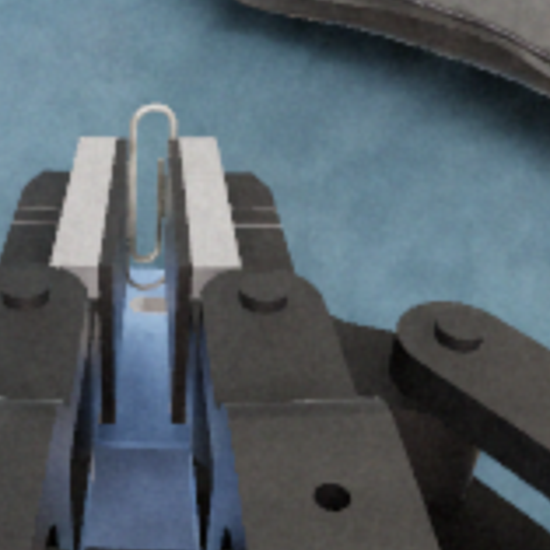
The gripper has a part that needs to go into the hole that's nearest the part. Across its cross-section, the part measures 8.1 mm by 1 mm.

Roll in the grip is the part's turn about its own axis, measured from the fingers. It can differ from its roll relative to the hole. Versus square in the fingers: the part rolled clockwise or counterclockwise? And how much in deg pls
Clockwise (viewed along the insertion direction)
Unclear from this view: somewhere between 12° counterclockwise and 44° counterclockwise. A closer look or another angle would help.
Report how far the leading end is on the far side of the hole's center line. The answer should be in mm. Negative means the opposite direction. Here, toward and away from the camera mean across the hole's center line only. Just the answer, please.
-11.9
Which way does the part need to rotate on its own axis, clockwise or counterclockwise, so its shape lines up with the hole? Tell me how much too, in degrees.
Hard to tell from this view: probably between 32° clockwise and 0°. I'd look again from closer, or from another side.
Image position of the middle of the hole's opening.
[171, 305]
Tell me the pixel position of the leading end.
[147, 290]
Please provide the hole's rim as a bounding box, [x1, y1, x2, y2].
[136, 297, 205, 313]
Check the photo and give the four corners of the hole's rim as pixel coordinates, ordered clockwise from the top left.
[137, 297], [204, 299], [205, 313], [136, 311]
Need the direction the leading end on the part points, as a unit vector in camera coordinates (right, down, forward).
[-0.01, 0.90, 0.43]
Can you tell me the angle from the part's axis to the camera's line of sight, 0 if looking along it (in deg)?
61
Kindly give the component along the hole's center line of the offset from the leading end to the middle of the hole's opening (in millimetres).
9.9
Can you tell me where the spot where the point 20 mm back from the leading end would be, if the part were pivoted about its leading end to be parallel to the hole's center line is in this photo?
[150, 170]
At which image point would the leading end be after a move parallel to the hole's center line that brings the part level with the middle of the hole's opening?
[146, 343]
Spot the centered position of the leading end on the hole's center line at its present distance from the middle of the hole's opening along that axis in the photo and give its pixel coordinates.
[173, 255]
